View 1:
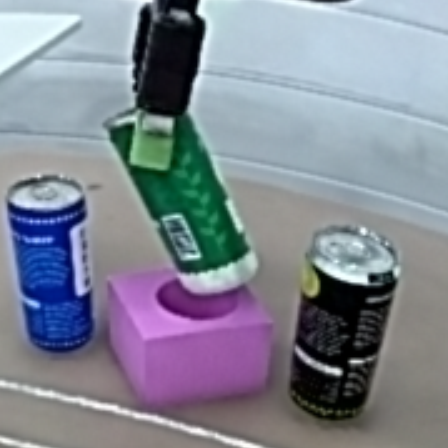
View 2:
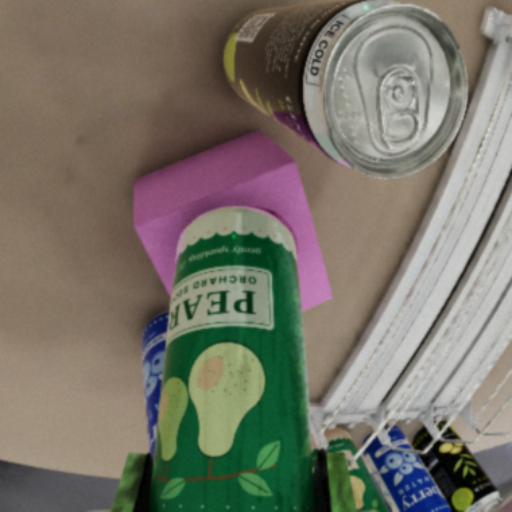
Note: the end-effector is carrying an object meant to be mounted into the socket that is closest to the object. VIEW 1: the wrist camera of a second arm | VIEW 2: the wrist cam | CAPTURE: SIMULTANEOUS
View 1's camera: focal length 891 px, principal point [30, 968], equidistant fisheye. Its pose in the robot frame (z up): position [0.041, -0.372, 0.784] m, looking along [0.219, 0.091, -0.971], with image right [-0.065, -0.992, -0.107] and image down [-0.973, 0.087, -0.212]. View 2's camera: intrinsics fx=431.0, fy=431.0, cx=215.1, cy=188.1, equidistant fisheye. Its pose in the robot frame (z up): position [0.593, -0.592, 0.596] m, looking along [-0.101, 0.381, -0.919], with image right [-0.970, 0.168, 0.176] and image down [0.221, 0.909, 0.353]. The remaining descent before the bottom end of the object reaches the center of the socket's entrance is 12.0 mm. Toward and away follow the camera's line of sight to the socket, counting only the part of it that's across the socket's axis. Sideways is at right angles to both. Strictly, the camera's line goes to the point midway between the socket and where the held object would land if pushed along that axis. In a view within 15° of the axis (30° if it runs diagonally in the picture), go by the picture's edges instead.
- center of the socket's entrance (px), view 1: [197, 297]
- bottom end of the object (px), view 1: [222, 279]
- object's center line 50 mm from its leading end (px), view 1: [194, 216]
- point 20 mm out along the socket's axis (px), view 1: [198, 274]
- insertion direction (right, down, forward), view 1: [0.11, 0.21, 0.97]
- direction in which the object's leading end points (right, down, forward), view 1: [0.46, 0.41, 0.79]
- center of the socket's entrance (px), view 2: [245, 257]
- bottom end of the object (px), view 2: [236, 240]
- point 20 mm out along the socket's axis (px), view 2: [255, 278]
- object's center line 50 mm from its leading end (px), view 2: [235, 340]
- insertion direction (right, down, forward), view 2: [-0.18, -0.35, 0.92]
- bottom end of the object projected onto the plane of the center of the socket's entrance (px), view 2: [231, 229]
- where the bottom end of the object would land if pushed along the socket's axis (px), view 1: [222, 293]
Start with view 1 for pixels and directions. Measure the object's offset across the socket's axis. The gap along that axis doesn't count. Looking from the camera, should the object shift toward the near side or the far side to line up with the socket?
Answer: Near side
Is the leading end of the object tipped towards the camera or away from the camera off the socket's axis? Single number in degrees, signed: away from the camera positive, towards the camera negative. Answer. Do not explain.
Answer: -11.4
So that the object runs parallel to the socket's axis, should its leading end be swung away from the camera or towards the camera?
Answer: away
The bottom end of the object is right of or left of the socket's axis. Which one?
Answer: right
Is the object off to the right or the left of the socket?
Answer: It's off to the right.
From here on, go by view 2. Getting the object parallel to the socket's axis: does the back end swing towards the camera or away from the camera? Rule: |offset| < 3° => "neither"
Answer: towards
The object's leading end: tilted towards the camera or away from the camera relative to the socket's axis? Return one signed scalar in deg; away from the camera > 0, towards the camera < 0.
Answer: -17.0
